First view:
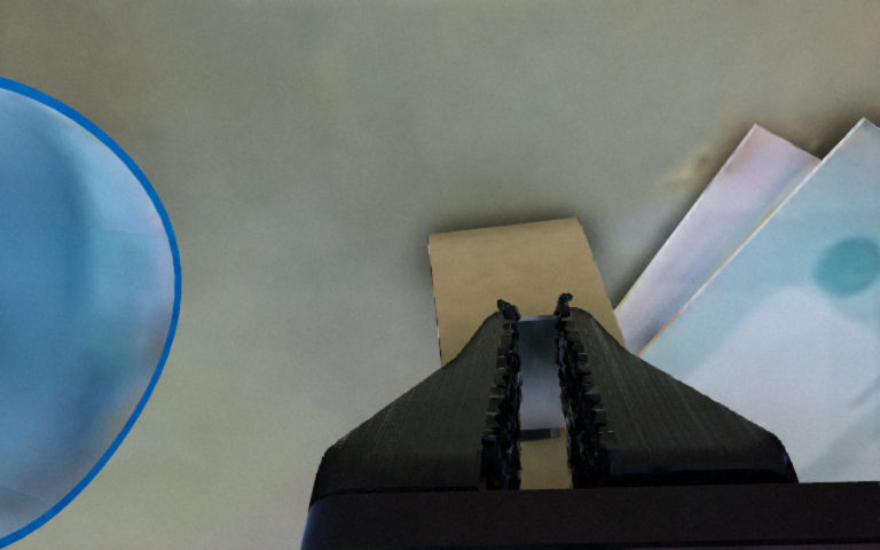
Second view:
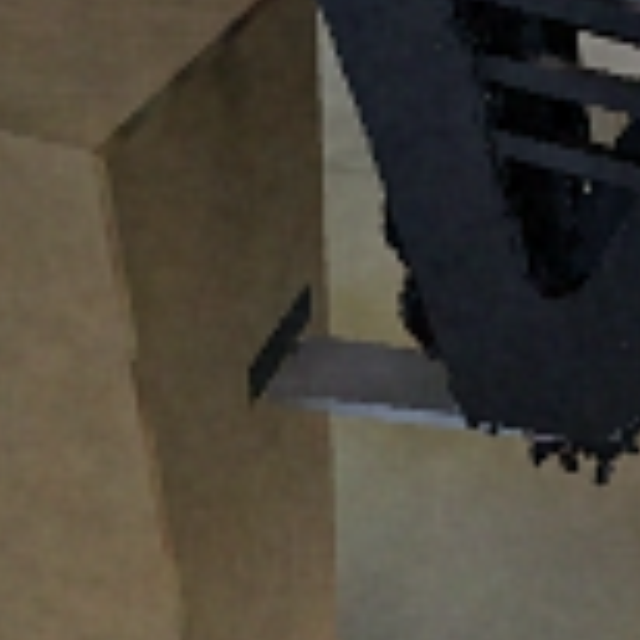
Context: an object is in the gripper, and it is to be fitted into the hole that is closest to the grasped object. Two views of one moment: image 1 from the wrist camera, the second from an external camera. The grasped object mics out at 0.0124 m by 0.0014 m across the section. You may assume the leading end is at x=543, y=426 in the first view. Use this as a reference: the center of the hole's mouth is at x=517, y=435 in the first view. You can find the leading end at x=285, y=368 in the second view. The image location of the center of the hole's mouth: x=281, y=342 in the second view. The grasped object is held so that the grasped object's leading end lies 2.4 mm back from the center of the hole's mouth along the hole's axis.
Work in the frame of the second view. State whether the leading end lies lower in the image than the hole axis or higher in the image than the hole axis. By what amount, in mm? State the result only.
2 mm lower

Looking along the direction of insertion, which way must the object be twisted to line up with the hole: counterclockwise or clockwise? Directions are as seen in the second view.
counterclockwise

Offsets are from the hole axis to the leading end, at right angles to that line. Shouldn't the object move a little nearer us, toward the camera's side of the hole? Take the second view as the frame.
No

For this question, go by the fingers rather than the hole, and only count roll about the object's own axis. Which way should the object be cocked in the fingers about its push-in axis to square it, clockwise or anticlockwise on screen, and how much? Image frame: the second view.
clockwise, 2°

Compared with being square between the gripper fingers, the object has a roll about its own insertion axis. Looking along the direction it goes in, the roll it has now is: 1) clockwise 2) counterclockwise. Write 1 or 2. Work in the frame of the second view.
2

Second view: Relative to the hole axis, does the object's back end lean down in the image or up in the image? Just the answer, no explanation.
up

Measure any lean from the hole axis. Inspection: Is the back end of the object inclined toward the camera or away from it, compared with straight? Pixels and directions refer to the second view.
The back end is inclined 3° toward the camera.

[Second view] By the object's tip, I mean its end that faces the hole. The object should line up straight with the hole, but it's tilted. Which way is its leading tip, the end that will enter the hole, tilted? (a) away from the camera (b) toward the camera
a
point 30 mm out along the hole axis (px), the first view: x=509, y=321
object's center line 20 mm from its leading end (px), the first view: x=539, y=359
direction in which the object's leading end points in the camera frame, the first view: [0.10, 0.76, 0.64]
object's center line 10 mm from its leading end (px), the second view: x=385, y=381
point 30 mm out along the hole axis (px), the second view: x=570, y=412
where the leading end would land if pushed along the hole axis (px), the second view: x=262, y=362
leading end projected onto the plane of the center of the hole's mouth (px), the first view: x=543, y=435
